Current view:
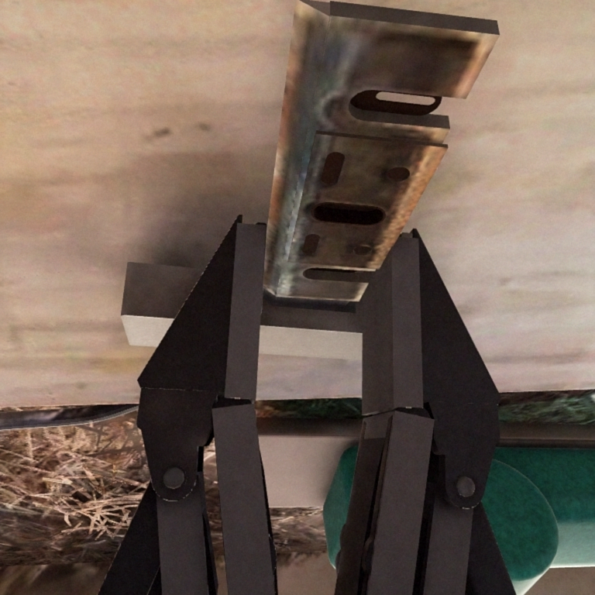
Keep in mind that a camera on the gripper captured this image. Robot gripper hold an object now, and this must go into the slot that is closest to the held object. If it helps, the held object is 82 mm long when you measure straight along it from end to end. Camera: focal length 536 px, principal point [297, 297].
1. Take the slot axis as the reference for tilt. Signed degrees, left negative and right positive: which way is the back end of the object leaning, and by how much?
-6°
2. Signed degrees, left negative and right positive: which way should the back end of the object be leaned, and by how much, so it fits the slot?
+6°
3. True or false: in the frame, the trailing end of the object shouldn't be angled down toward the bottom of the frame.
False
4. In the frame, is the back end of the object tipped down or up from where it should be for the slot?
up
